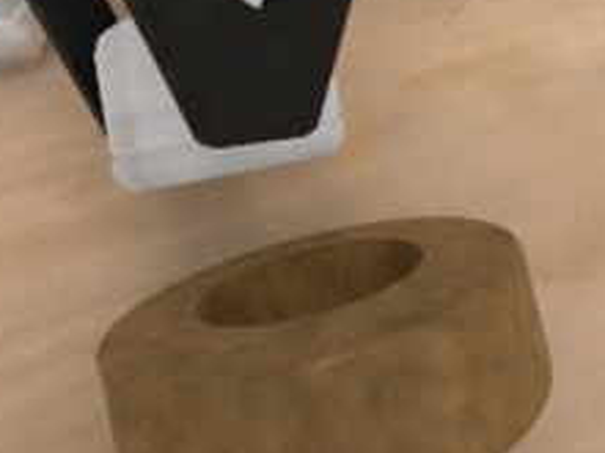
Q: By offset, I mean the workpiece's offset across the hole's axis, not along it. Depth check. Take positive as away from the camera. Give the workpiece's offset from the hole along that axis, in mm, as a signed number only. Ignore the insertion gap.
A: -4

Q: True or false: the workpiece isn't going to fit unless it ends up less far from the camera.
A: False

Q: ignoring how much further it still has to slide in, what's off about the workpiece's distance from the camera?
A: it's too close

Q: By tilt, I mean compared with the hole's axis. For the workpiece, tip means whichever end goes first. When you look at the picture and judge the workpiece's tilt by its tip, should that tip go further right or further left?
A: The tip should go further right.

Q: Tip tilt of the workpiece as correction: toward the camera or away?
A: As correction, the tip should be tilted 2° away from the camera.

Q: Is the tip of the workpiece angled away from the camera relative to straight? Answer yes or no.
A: no

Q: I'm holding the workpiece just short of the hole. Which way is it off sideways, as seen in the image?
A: Left.
